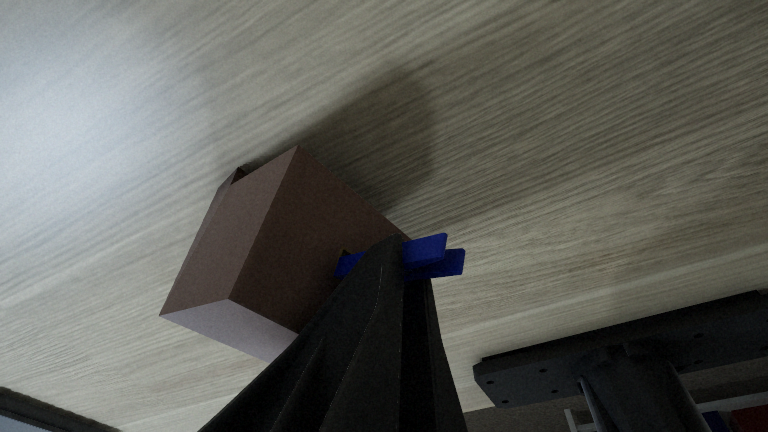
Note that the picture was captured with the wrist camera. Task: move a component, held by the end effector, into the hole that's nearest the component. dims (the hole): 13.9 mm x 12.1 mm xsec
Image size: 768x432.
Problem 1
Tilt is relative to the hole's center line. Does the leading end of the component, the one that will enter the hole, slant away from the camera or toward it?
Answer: away
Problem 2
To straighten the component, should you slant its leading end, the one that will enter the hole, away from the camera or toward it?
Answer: toward
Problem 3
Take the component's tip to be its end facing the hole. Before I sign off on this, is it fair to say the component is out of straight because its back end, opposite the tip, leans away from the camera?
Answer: No
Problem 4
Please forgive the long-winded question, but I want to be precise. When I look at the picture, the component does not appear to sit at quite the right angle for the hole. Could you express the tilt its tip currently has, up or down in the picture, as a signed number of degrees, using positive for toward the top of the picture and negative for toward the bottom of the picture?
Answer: +2°
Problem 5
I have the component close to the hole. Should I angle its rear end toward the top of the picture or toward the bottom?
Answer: Top
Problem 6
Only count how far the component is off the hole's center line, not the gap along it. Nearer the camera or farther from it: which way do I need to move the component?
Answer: Farther from it.
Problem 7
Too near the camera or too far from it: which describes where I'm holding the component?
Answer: Too near the camera.
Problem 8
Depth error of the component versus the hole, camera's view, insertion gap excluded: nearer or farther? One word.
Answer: nearer
